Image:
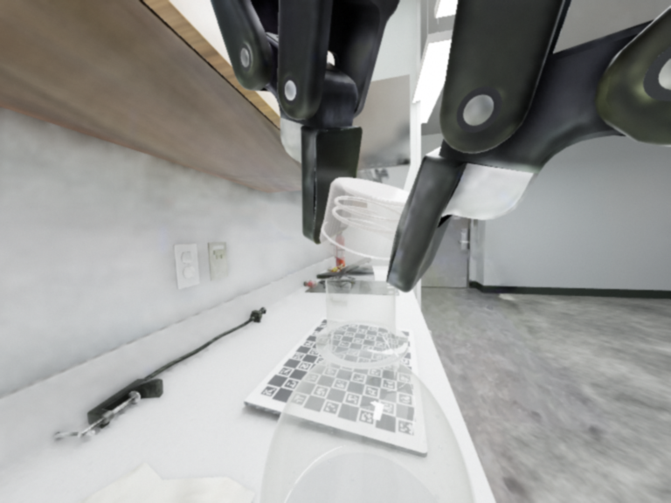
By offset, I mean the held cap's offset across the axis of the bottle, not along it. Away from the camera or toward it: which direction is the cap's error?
Away from the camera.
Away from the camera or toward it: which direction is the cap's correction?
Toward the camera.
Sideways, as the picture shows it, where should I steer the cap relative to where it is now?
Further left
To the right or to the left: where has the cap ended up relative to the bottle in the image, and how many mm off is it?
To the right, 1.5 mm
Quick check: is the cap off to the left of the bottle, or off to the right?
It's off to the right.
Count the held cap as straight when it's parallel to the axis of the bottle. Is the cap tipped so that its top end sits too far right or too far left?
right
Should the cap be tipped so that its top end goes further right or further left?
left
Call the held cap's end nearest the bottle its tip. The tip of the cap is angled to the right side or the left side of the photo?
It is angled to the left side.
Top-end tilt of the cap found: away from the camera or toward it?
The top end is tilted 21° toward the camera.
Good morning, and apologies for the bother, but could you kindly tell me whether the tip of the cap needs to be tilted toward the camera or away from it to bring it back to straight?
Toward
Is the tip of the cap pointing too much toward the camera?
No
